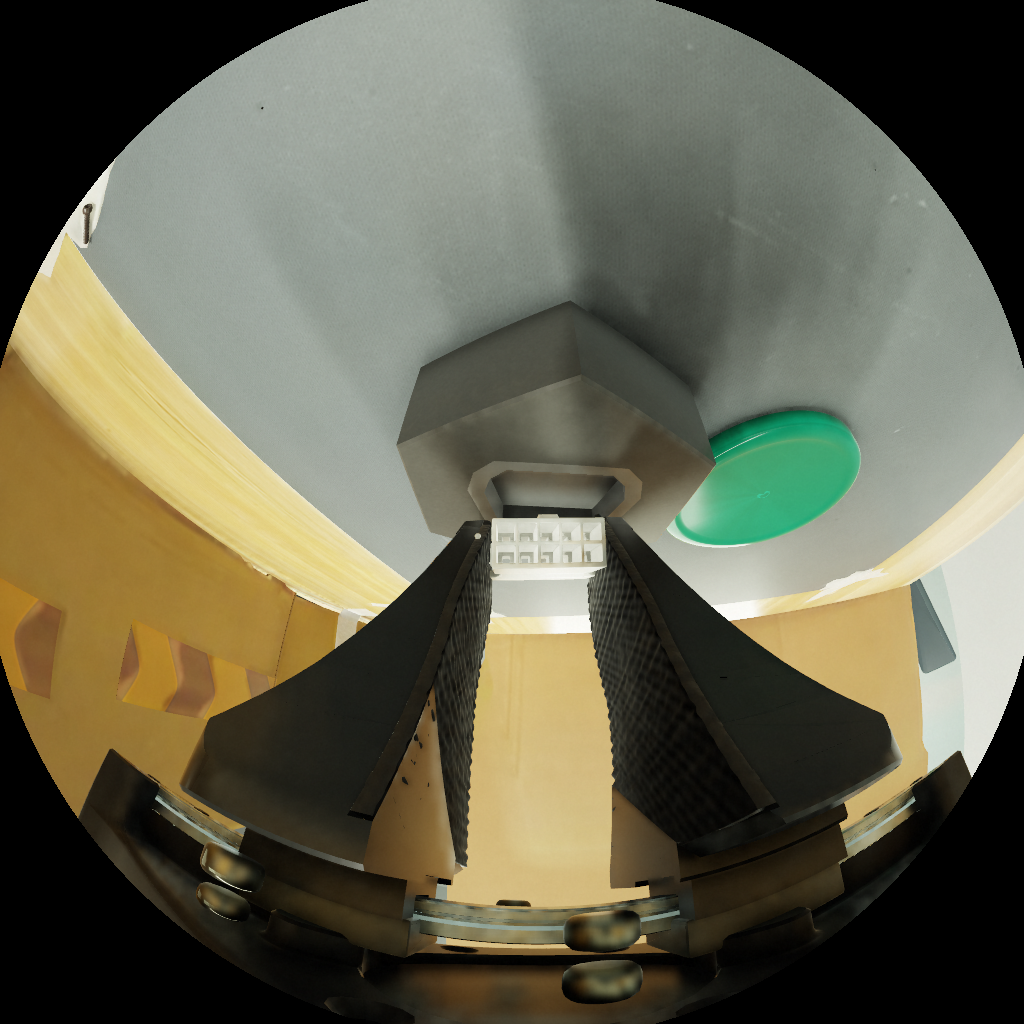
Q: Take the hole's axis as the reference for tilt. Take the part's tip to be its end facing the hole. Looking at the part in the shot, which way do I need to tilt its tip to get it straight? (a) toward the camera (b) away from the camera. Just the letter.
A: b

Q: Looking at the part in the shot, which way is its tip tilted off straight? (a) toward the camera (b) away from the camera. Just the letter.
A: a

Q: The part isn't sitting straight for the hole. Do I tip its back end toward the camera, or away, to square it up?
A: Toward

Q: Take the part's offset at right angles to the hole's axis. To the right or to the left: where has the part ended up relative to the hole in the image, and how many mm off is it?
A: To the left, 3 mm

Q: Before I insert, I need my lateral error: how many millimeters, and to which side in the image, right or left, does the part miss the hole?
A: 3 mm, left

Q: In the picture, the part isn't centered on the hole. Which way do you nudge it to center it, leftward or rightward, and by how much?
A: Rightward, 3 mm

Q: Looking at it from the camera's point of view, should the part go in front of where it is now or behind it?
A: behind

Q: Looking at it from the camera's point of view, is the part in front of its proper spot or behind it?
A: front

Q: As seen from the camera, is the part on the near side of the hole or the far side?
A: near
